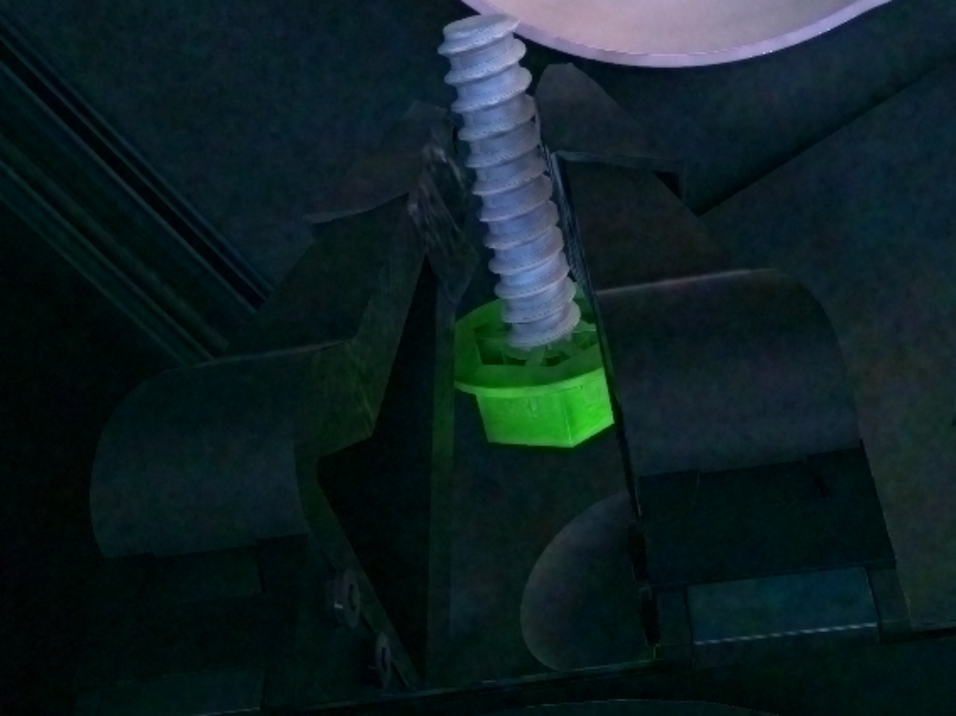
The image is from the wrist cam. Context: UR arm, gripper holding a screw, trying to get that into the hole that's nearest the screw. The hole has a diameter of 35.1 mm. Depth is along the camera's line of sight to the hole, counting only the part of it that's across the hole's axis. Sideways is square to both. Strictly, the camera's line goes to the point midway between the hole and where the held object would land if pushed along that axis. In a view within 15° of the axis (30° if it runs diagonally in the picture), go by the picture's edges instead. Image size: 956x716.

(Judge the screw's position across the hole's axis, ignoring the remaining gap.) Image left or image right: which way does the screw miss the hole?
Image right
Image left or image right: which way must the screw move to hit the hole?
Image left
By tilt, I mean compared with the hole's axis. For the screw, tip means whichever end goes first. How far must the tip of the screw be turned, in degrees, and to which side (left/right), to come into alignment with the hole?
23 degrees, right
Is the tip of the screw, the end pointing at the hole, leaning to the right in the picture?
No
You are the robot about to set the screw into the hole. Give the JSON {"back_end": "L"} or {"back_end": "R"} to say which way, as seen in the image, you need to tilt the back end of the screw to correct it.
{"back_end": "L"}
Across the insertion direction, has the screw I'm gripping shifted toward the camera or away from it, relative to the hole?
It has shifted away from the camera.
